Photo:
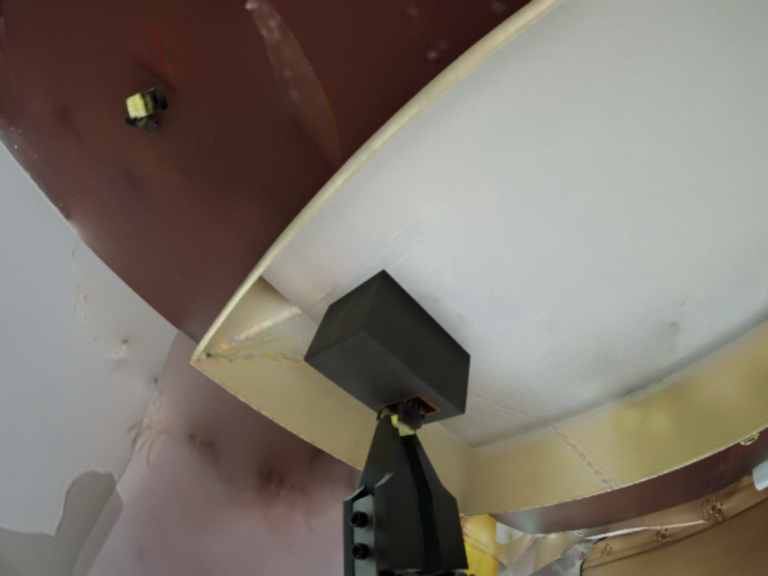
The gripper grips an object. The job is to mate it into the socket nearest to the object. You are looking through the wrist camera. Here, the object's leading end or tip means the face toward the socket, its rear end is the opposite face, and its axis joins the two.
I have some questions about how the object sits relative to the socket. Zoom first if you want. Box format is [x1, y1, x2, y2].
[330, 350, 450, 470]
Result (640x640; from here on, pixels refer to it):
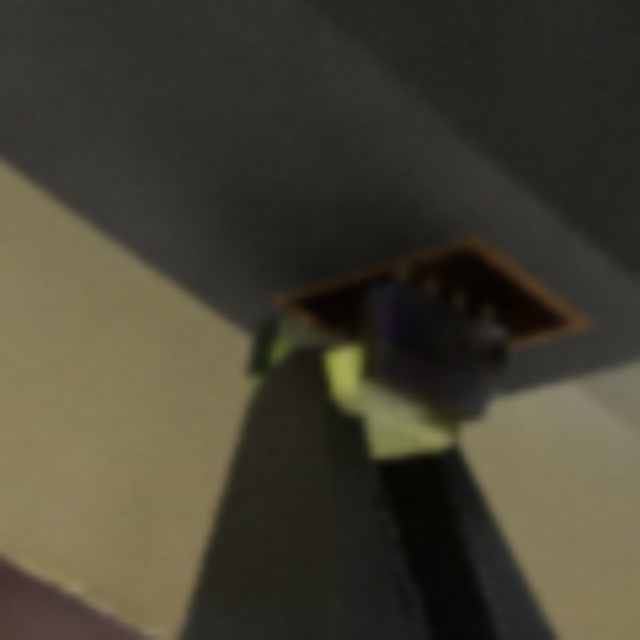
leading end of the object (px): (386, 305)
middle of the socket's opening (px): (429, 313)
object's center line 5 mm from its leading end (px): (372, 369)
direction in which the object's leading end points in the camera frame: [0.21, -0.74, 0.64]
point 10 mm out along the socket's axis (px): (402, 432)
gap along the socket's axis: 1.4 mm
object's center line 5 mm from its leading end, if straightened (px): (372, 365)
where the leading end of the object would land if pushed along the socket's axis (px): (389, 289)

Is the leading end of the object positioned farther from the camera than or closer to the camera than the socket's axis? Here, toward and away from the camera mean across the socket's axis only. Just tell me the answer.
closer

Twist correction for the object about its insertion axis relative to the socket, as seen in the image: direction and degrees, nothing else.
clockwise 8°

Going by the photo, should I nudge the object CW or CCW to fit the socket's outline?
Nudge it 8° CW.

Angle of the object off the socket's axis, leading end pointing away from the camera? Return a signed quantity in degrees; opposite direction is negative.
-8

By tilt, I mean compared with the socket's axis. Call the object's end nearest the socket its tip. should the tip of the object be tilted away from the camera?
yes

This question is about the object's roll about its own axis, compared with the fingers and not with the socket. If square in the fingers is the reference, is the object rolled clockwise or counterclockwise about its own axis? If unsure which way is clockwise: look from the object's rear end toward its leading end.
counterclockwise

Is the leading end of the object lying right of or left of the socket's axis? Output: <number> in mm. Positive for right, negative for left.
-3.2

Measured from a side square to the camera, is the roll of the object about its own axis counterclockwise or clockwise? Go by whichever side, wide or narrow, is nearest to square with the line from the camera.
clockwise
